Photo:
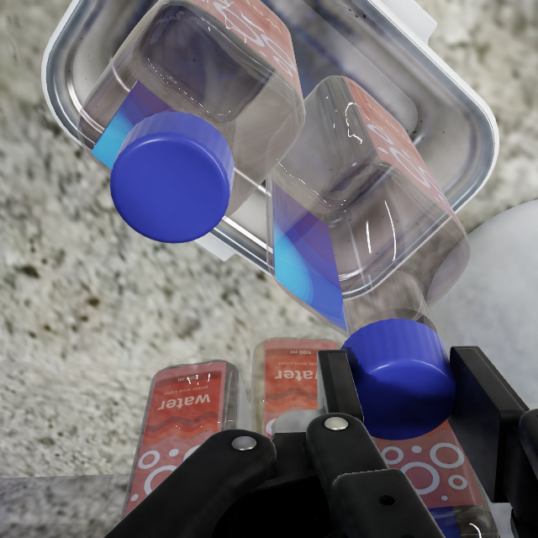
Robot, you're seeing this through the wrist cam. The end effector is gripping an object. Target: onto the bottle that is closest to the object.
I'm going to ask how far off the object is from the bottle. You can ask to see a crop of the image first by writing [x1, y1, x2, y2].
[290, 290, 450, 450]
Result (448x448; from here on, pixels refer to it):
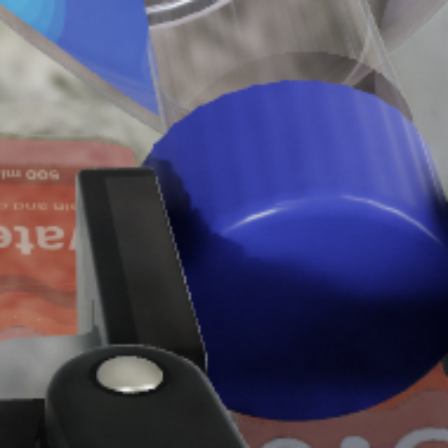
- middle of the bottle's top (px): (291, 152)
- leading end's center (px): (282, 200)
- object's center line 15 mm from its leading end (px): (309, 307)
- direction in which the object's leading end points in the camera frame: [0.00, -0.55, 0.84]
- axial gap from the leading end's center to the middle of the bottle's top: 6.6 mm
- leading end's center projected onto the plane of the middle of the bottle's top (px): (271, 159)
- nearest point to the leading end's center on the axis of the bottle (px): (303, 192)
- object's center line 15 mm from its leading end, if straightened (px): (310, 302)

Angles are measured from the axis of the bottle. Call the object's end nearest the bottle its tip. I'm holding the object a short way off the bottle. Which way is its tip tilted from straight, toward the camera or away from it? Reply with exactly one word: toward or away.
toward

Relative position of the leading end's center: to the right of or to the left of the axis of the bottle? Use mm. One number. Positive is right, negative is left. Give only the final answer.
-2.2

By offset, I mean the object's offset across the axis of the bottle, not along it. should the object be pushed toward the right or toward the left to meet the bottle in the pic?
toward the right

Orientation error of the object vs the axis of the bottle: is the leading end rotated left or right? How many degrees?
right, 1.0°
